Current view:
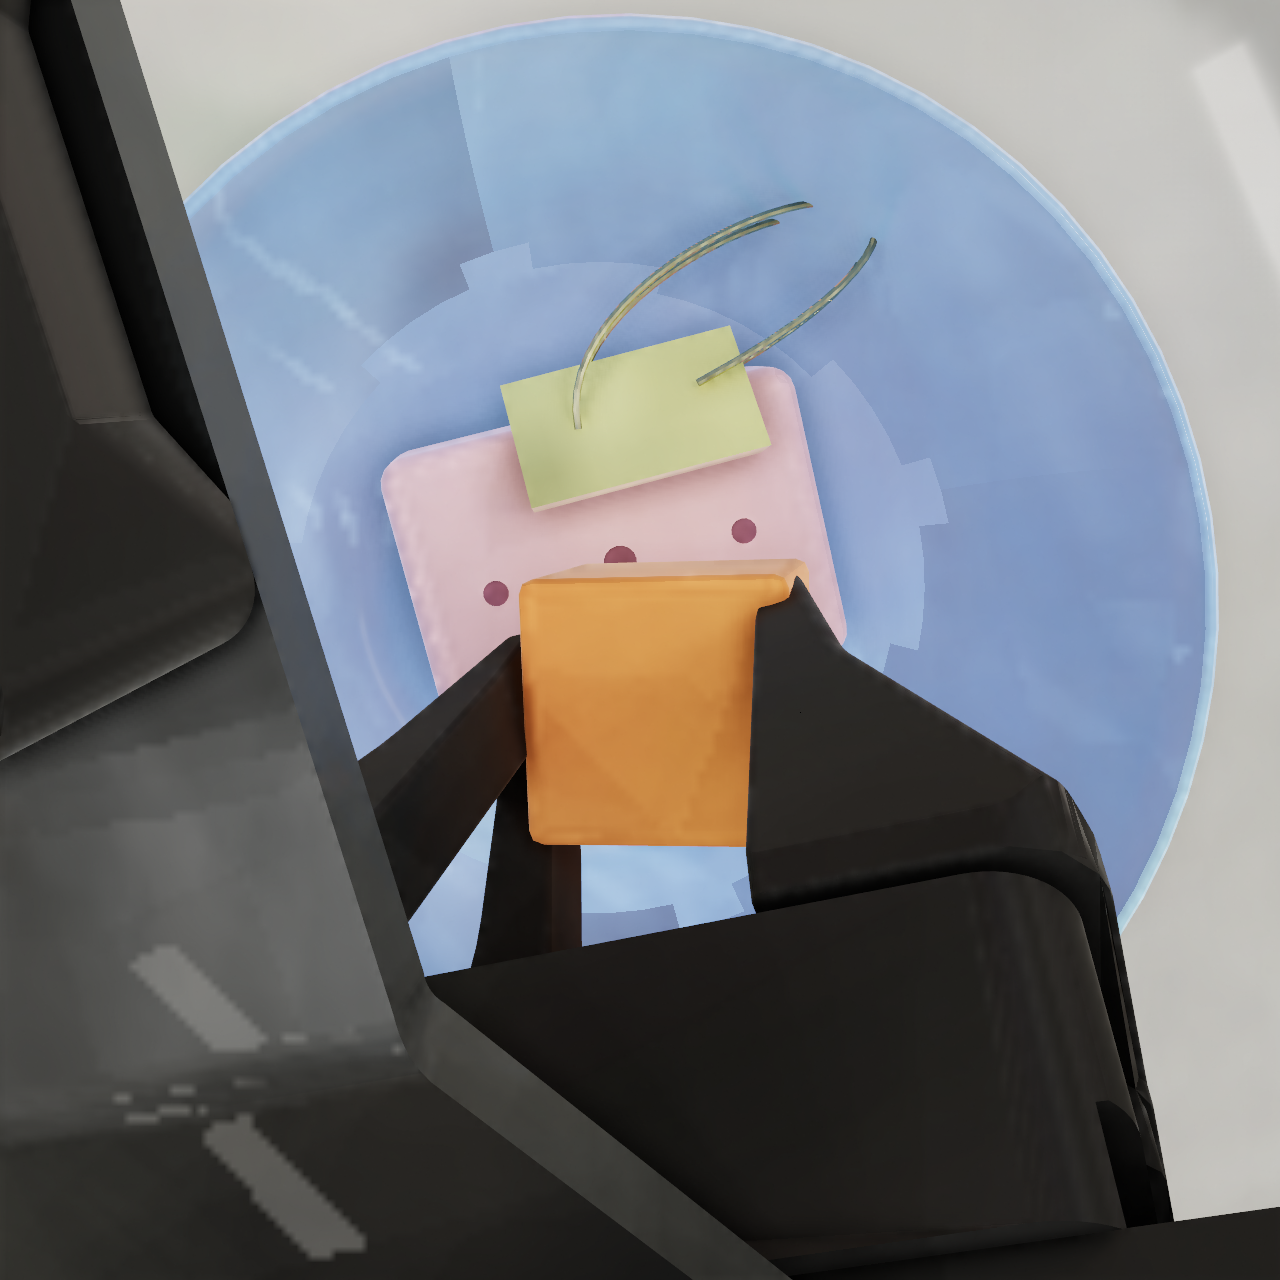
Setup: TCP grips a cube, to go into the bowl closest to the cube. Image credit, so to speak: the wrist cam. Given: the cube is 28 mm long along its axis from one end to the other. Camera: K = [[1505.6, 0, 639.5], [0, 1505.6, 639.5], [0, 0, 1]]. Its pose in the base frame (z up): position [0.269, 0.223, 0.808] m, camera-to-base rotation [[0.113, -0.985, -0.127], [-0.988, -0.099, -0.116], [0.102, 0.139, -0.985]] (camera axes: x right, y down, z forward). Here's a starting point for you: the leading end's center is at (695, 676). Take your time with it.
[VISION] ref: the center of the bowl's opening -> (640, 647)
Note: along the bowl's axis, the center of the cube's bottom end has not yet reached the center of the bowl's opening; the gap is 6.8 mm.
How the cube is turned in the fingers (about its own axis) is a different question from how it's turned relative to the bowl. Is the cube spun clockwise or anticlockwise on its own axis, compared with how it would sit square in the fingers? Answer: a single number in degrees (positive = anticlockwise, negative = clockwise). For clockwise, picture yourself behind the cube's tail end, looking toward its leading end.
-12
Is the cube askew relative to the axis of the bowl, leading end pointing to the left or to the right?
Right
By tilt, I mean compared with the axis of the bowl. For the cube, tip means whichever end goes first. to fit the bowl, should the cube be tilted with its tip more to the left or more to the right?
left
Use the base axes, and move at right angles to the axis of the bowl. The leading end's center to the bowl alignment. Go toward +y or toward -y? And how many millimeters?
6.1 mm +y
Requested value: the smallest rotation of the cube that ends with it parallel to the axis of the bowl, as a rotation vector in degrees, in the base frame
[17, 1, 0]
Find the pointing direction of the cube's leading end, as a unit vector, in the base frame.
[0.01, -0.29, -0.96]
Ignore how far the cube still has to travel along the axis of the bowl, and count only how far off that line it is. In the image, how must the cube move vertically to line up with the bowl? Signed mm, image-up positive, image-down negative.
+2.6 mm
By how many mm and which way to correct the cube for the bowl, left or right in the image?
5.8 mm left
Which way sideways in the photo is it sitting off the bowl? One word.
right
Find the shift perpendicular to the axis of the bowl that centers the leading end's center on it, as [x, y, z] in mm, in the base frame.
[1.9, 6.1, 0.0]
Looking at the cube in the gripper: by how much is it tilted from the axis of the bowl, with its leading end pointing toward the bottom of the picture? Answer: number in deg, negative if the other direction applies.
1
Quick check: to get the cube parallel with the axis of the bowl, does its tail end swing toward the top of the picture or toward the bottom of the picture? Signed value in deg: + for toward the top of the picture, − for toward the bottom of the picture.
-1
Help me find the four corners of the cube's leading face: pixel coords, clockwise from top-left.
(577, 563), (809, 557), (815, 792), (586, 791)
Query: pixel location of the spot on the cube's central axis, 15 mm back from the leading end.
(674, 696)
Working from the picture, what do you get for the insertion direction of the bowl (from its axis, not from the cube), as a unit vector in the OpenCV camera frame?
[-0.10, -0.14, 0.99]
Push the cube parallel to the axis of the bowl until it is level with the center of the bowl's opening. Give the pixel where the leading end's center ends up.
(687, 667)
